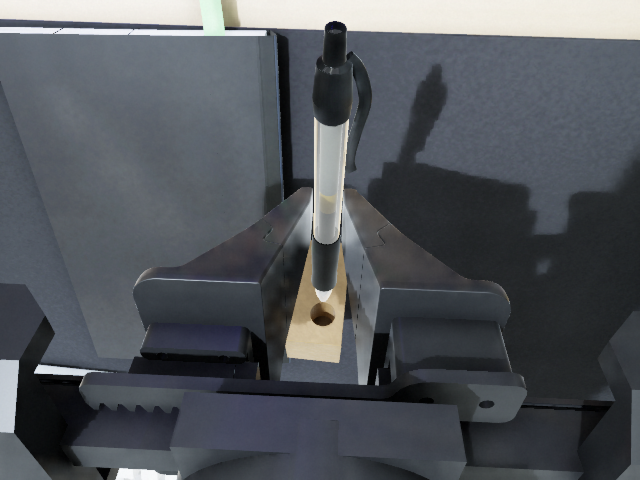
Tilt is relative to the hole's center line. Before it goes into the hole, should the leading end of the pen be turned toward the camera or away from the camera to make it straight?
away
